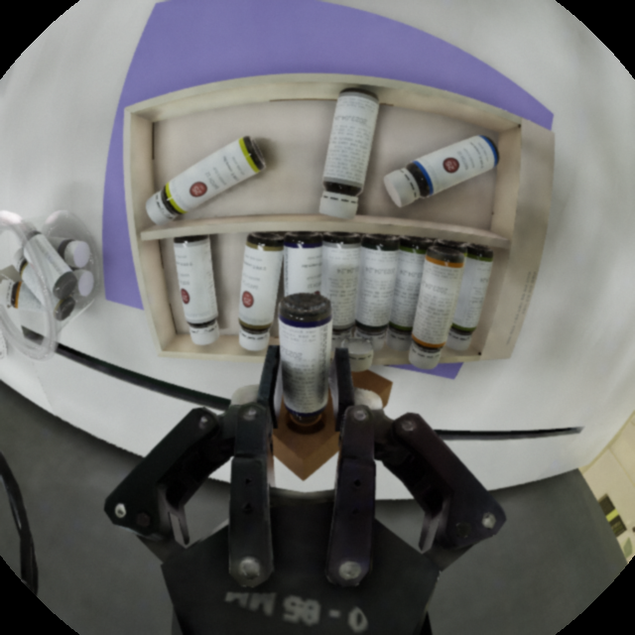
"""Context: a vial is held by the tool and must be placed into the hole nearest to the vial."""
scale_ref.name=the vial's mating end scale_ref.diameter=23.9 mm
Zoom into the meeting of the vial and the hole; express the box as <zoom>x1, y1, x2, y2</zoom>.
<zoom>190, 280, 380, 470</zoom>
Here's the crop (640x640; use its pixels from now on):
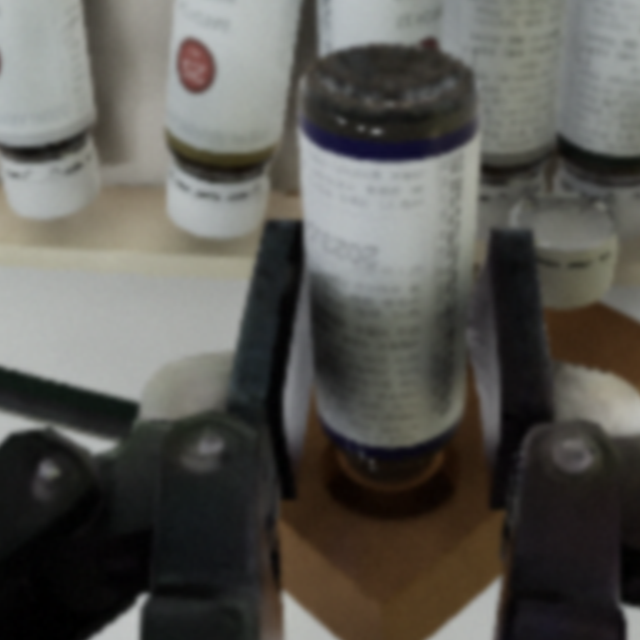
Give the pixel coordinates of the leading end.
(390, 450)
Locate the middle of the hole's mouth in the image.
(390, 466)
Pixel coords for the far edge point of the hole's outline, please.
(390, 416)
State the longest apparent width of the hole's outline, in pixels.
142 px
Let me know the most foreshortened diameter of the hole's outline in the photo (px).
103 px
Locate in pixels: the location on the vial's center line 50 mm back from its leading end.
(389, 205)
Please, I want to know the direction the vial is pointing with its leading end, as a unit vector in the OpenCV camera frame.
[-0.02, 0.89, 0.46]
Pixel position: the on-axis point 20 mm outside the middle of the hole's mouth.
(391, 383)
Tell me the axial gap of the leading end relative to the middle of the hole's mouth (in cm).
0.46 cm
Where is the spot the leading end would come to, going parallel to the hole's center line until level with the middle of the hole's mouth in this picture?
(390, 468)
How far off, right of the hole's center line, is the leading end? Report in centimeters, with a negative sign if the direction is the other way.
-0.01
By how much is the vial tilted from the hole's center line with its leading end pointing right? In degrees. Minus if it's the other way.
0
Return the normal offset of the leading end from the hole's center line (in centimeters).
0.06 cm
